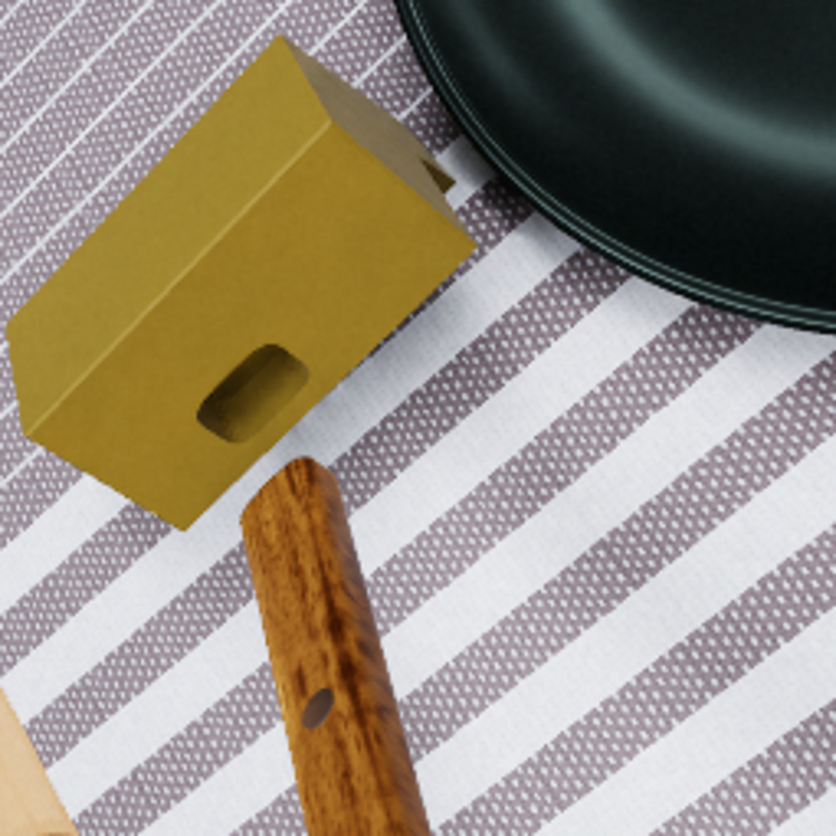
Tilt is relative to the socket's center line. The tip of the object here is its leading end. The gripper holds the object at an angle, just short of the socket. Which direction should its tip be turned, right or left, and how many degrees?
Left, 3 degrees

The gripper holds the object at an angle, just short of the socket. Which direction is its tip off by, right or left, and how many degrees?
Right, 3 degrees

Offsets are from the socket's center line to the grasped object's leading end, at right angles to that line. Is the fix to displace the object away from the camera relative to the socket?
No

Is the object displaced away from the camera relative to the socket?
Yes

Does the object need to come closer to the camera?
Yes.

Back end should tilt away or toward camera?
away

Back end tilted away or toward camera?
toward

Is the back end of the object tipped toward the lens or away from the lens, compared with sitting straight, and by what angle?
Toward the lens, 6°
